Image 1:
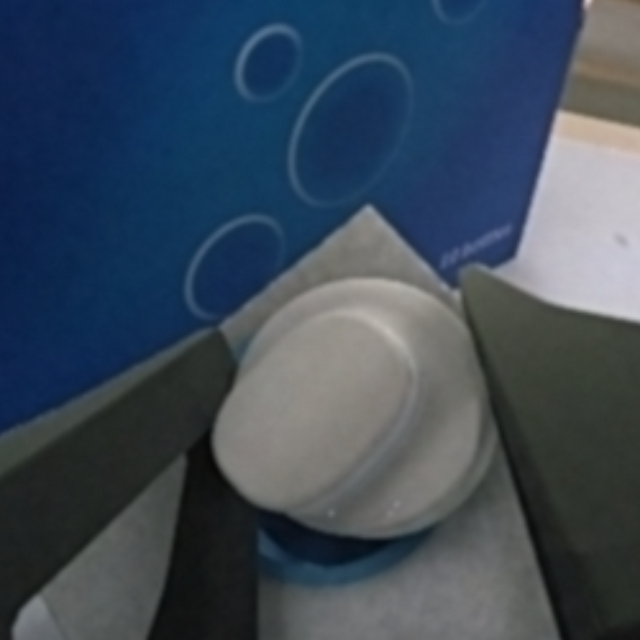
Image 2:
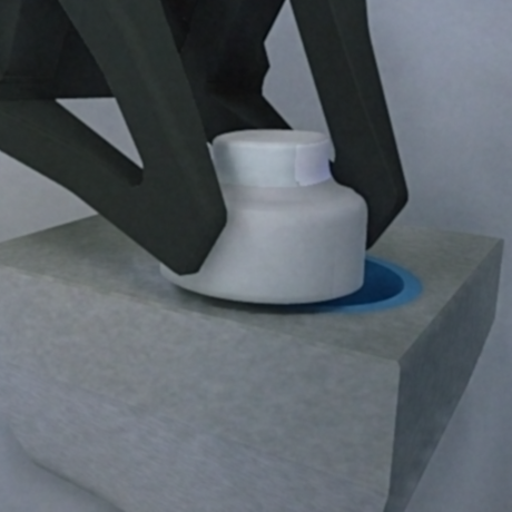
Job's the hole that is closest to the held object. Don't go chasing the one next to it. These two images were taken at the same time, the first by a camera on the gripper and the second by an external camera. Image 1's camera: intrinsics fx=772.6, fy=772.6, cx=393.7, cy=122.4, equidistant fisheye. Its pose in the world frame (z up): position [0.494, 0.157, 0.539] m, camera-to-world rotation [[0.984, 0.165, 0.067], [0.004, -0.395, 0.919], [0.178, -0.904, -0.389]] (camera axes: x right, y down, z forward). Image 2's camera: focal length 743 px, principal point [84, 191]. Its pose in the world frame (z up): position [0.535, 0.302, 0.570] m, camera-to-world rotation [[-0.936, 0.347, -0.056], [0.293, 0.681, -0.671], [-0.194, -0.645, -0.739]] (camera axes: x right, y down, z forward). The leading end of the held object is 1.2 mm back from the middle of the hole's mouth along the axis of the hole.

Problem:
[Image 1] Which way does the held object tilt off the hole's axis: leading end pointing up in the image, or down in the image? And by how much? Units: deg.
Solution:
Up, 2°
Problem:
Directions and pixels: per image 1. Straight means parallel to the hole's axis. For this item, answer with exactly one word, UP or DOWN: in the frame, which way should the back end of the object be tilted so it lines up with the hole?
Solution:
UP
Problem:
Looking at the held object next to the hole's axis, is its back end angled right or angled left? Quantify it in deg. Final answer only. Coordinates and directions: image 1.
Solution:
0°
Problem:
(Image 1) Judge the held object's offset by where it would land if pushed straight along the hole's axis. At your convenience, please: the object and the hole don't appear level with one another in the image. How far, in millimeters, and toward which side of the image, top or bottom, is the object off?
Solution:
Toward the top, 3.4 mm
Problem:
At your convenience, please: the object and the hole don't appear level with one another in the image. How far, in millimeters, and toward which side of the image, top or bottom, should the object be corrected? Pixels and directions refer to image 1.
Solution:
Toward the bottom, 3.4 mm
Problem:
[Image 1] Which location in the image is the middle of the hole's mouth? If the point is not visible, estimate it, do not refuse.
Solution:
[317, 445]
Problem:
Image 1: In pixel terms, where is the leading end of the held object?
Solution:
[377, 419]
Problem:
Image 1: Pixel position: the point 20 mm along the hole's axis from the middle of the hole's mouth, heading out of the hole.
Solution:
[269, 417]
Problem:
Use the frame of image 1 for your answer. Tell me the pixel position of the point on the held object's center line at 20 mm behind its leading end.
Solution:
[341, 390]
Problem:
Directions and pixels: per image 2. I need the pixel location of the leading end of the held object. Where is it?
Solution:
[258, 274]
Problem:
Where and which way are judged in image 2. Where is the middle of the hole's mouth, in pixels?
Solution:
[296, 272]
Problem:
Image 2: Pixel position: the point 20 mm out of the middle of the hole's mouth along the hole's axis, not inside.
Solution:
[303, 161]
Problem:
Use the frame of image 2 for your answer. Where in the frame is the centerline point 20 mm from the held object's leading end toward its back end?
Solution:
[263, 158]
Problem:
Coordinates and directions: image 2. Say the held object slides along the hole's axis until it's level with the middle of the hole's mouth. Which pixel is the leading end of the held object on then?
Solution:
[258, 281]
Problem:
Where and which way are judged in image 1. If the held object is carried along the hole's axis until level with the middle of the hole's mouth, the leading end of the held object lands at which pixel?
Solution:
[379, 421]
